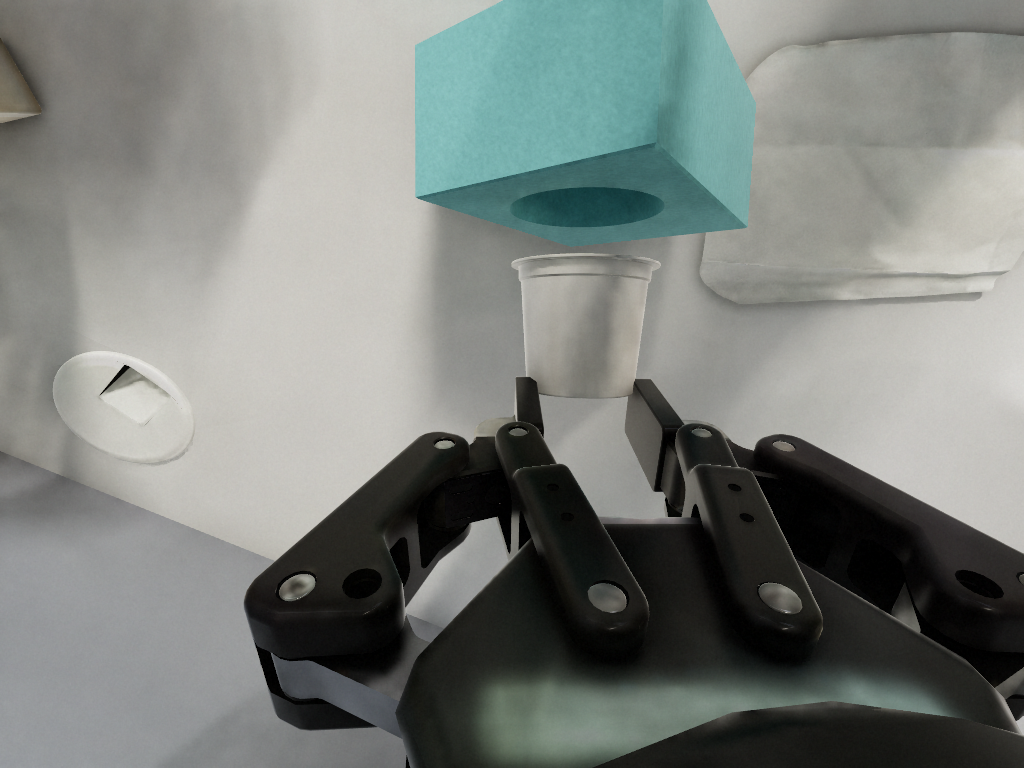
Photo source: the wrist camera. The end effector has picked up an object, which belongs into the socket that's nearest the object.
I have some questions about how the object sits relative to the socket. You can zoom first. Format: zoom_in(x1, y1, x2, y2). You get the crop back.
zoom_in(420, 90, 750, 420)
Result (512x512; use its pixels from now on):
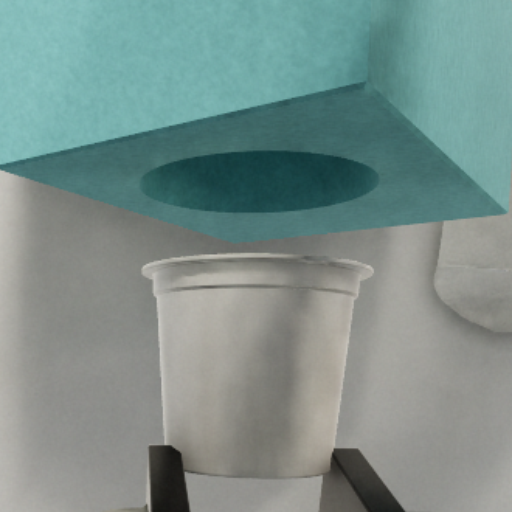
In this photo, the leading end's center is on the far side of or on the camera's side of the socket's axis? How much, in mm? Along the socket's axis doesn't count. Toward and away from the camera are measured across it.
camera's side, 6.8 mm
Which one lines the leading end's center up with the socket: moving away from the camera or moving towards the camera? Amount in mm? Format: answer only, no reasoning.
away, 6.8 mm
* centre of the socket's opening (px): (256, 186)
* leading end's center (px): (254, 271)
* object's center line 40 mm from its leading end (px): (247, 450)
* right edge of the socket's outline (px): (378, 184)
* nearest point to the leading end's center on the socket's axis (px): (253, 275)
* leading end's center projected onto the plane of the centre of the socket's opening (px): (257, 178)
